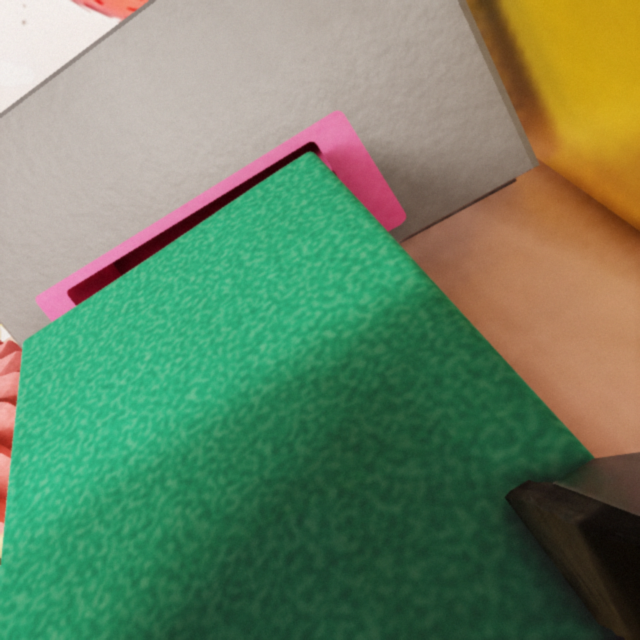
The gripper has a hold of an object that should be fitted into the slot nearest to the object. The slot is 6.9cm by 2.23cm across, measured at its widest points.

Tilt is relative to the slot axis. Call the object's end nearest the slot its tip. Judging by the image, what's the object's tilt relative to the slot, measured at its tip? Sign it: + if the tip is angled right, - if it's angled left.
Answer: -23.1°
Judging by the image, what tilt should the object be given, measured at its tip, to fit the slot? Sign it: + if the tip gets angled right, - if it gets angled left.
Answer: 23.1°
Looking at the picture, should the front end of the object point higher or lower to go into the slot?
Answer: lower
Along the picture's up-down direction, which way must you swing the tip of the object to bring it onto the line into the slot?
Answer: Downward
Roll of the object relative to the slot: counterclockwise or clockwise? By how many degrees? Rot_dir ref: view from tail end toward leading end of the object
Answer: clockwise, 1.0 degrees
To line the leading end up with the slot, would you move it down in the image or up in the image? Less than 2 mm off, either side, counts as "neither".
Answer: neither
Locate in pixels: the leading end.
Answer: (198, 278)
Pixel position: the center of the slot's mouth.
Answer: (211, 261)
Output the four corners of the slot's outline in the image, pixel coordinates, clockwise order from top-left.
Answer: (65, 291), (316, 134), (369, 228), (123, 366)
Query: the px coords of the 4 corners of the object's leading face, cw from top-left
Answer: (21, 338), (314, 141), (358, 223), (98, 394)
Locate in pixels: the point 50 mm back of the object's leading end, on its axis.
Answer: (260, 471)
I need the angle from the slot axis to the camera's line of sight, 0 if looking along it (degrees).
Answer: 21.8 degrees
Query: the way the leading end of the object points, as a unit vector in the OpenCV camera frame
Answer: [-0.33, -0.58, 0.74]
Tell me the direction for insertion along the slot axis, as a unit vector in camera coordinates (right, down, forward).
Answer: [0.07, -0.37, 0.93]
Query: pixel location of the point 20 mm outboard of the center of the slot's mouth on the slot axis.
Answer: (185, 290)
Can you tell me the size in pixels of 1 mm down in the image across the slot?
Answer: 4.3
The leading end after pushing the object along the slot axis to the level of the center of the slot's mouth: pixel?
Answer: (214, 260)
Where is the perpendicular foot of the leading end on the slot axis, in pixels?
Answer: (194, 279)
